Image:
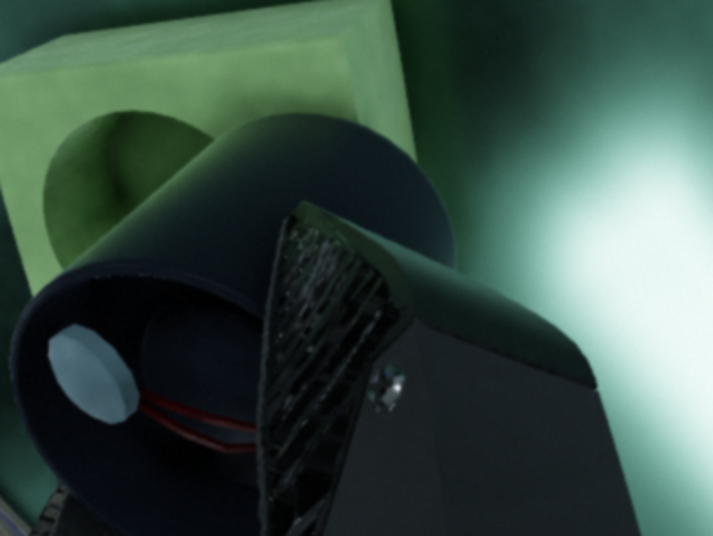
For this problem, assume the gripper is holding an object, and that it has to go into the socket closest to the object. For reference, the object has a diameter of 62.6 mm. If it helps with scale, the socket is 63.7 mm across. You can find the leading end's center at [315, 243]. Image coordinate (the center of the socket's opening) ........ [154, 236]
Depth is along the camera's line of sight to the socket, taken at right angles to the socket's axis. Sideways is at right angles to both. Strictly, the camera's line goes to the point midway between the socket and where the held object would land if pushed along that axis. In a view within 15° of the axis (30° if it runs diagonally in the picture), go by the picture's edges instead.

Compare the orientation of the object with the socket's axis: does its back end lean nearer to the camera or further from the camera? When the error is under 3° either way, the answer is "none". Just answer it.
none
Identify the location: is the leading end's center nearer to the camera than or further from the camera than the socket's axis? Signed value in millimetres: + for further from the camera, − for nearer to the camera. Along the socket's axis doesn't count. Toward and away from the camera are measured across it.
-30
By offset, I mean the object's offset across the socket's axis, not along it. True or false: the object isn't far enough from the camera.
True
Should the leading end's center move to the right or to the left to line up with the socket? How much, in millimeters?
Left, 29 mm
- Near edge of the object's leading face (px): [403, 146]
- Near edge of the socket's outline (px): [225, 147]
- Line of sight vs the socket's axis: 39°
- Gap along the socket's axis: 3 mm
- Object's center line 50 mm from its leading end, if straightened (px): [226, 372]
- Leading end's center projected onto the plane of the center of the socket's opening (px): [319, 237]
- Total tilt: 0°
